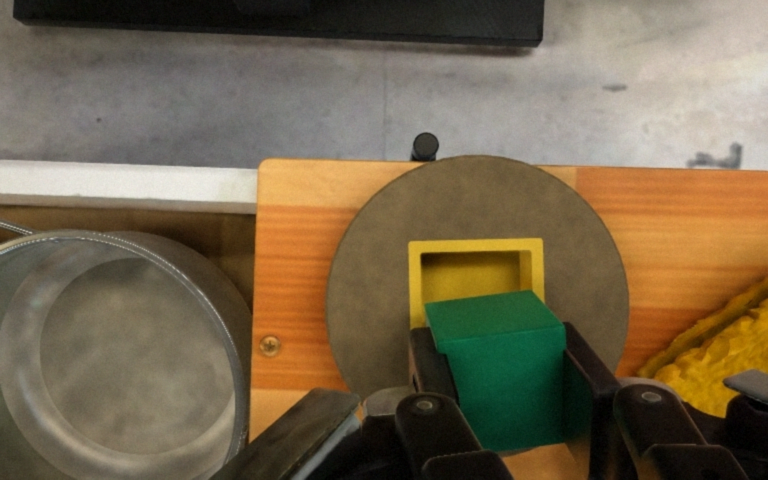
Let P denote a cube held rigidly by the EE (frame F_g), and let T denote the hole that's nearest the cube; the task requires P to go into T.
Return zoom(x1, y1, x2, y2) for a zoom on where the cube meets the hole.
zoom(250, 100, 620, 470)
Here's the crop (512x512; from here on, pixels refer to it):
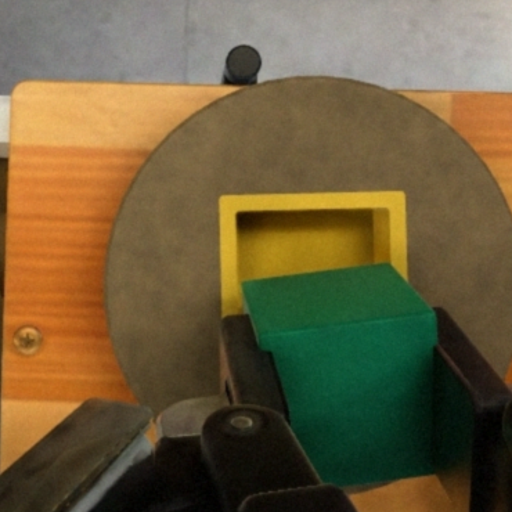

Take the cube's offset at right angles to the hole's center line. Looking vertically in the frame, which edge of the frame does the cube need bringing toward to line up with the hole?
The top edge

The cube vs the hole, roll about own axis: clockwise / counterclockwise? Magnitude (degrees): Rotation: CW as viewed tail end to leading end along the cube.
Counterclockwise, 6°

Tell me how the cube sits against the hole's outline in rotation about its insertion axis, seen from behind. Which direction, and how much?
Counterclockwise, 6 degrees

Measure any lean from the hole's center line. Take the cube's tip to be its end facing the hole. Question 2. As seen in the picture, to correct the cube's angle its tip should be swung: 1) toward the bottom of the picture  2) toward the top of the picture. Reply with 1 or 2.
1

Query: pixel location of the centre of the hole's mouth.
(314, 286)

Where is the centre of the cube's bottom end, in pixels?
(321, 341)

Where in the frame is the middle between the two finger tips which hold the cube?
(333, 352)

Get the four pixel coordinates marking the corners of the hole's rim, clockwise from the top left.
(235, 211), (389, 207), (393, 361), (239, 365)

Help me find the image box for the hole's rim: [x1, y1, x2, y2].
[235, 207, 393, 365]

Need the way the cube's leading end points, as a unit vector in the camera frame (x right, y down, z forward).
[-0.04, -0.21, 0.98]

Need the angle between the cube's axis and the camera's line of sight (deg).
24°

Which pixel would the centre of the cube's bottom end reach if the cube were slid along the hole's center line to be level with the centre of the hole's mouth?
(315, 334)

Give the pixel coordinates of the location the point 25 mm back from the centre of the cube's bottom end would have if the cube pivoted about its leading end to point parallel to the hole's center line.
(342, 362)
